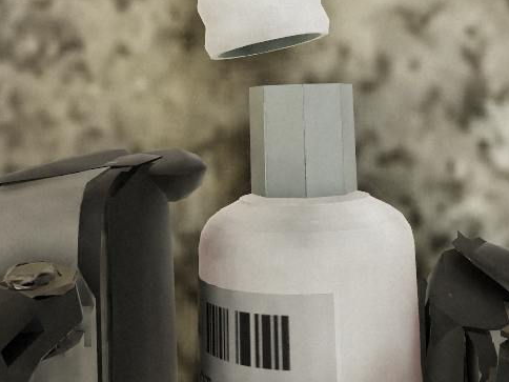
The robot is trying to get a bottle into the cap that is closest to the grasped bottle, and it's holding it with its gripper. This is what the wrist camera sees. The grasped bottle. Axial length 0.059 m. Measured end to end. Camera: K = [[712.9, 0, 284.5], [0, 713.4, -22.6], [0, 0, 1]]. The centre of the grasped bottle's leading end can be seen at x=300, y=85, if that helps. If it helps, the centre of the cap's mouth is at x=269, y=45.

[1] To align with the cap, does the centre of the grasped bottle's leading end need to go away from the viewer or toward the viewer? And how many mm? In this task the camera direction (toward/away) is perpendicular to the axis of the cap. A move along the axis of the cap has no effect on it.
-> 3.7 mm away
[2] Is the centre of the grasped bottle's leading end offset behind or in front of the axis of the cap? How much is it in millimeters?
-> 3.7 mm in front
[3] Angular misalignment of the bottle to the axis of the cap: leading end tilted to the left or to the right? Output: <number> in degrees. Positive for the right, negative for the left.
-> 10.4
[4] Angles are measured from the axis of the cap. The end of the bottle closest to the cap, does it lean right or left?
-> It leans right.
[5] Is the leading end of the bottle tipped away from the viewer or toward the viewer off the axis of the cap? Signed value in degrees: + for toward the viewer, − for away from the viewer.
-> 0.6
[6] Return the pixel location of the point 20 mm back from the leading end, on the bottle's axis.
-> x=305, y=218
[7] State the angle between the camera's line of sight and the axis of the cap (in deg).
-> 84.1
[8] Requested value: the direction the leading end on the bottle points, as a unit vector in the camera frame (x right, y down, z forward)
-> [-0.03, -0.98, 0.18]
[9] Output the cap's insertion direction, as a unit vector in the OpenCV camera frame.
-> [-0.21, -0.96, 0.19]
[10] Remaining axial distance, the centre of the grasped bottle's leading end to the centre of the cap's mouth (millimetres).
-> 7.6 mm
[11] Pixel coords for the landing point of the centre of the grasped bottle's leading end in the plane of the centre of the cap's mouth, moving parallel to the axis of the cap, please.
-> x=290, y=38
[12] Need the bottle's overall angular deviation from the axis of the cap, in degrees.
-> 10.5
